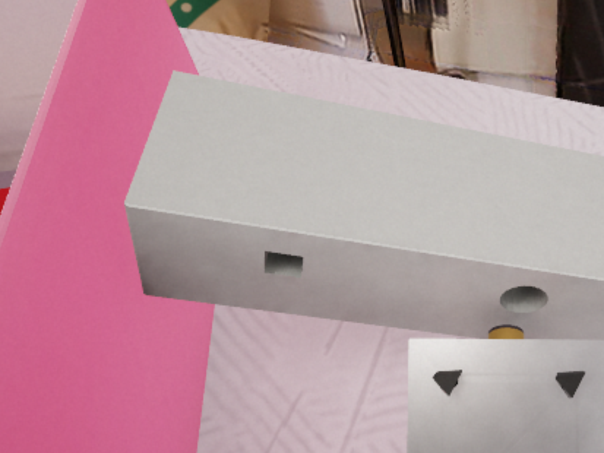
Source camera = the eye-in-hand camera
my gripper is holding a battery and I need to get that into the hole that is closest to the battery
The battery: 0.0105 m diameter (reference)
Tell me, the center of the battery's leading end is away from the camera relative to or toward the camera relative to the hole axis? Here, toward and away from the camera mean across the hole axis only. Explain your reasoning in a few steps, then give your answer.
Leading end at (506, 332), hole at (523, 299)
Gap along the axis ≈ 4.8 mm
Pushed straight in, it lands at (505, 318)
Its miss has a component of 18.0 px away from the camera
Scale that way ≈ 1.89 px/mm
Offset = 18.0 / 1.89 = 9.5 mm
=> Away
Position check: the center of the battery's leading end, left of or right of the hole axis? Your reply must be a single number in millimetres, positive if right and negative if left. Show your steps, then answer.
Leading end at (506, 332), hole at (523, 299)
Gap along the axis ≈ 4.8 mm
Pushed straight in, it lands at (505, 318)
Its miss has a component of 18.8 px left
Scale that way ≈ 3.49 px/mm
Offset = 18.8 / 3.49 = 5.4 mm
=> -5.4
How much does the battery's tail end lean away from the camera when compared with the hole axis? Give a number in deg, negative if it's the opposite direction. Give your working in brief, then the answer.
If it were straight, the battery would be seen about 59° from end-on
It's seen about 62° from end-on
Its tail end leans 62 - 59 = 3° away from the camera, so its leading end points toward the camera
=> 3
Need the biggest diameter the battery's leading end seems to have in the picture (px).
36 px
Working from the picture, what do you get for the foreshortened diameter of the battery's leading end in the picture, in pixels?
17 px
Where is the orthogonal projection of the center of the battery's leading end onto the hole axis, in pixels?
(524, 314)
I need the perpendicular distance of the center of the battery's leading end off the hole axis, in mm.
11.0 mm
